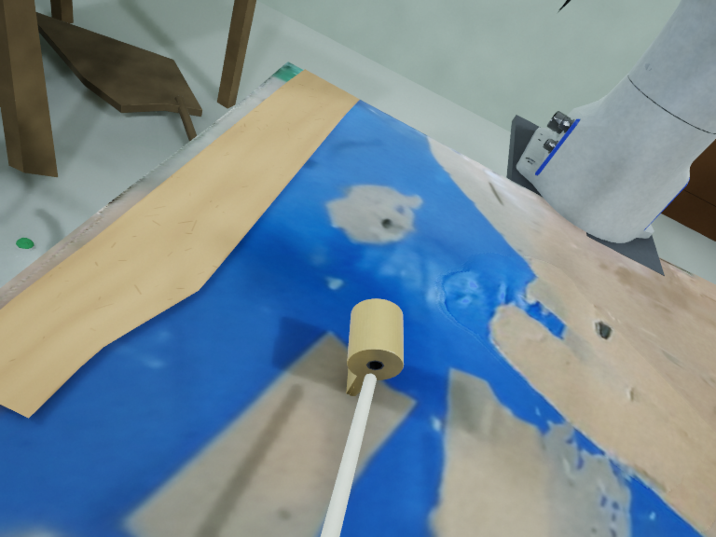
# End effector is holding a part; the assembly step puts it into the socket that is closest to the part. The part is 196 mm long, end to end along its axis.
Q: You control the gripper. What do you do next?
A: Swing the part's rear end 9 degrees right and 13 degrees away from the camera, pivoting on its leading end. Shift the part 2.1 mm right. Then push it straight in.
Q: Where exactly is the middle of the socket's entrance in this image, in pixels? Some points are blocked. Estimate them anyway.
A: (375, 365)
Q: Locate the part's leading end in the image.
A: (371, 376)
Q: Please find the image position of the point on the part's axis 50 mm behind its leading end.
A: (351, 454)
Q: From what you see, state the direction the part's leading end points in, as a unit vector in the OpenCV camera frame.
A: [0.20, -0.52, 0.83]
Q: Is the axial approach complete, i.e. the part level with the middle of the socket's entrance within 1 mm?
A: no
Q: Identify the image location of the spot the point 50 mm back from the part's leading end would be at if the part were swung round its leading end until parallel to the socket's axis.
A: (367, 469)
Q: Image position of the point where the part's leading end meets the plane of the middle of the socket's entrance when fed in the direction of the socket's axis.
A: (371, 365)
